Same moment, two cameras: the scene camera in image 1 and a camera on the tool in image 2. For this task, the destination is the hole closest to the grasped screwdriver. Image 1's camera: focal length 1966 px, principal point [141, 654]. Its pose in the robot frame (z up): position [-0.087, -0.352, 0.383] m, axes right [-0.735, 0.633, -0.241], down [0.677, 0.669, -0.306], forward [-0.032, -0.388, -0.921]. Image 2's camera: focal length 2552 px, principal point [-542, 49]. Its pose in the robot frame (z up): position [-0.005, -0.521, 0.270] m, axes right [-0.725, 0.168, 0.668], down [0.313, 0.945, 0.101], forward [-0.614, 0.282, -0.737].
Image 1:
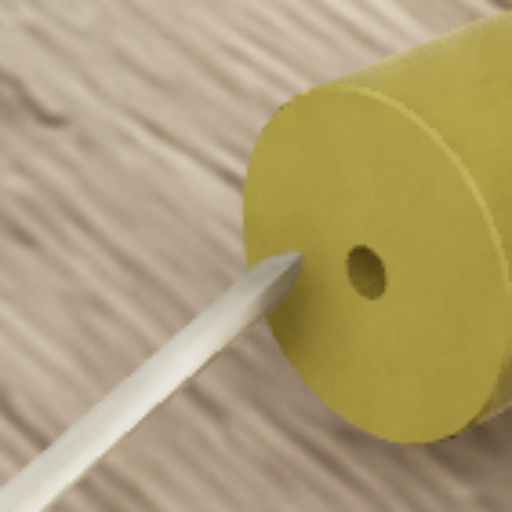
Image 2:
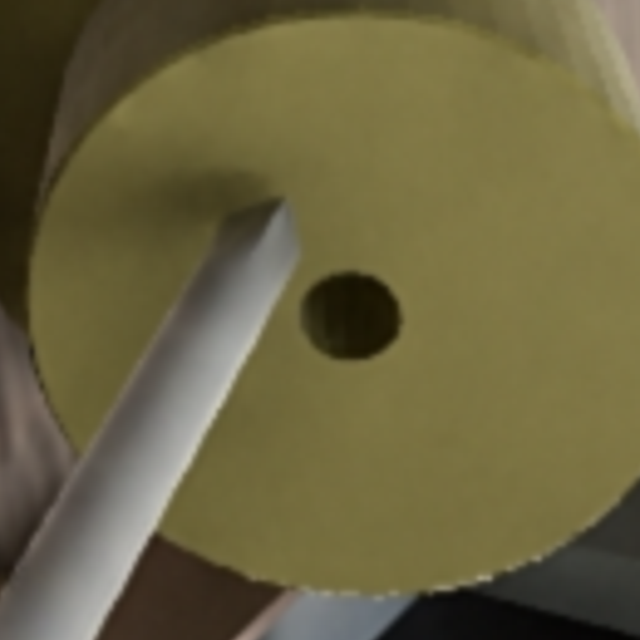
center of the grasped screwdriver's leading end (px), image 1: [300, 255]
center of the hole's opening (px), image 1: [366, 272]
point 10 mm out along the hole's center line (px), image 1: [302, 303]
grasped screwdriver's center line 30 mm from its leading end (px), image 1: [116, 418]
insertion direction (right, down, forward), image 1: [0.76, -0.43, 0.49]
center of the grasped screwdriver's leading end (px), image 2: [281, 204]
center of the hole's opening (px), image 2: [350, 316]
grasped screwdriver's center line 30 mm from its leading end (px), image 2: [133, 467]
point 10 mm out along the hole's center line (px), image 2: [355, 385]
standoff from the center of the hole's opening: 1.2 mm
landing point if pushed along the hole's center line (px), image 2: [281, 197]
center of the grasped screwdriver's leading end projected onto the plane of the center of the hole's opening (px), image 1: [308, 252]

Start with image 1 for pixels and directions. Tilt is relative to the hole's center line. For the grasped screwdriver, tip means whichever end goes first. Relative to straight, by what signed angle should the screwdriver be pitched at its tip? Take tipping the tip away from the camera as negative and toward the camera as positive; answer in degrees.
-9.1°

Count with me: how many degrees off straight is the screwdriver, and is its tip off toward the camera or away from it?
9.1 degrees, toward the camera.

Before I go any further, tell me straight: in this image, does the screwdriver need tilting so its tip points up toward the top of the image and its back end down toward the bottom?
No

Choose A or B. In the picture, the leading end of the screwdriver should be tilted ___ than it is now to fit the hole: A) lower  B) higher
A

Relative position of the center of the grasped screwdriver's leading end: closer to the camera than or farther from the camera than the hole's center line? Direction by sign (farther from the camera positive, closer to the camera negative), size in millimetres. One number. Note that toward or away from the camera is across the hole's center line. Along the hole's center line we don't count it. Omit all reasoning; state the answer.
+7.9

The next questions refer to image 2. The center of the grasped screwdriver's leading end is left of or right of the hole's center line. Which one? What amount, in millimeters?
left, 3.9 mm

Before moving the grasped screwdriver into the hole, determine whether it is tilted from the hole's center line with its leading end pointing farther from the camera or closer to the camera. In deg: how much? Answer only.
closer, 7.2 degrees
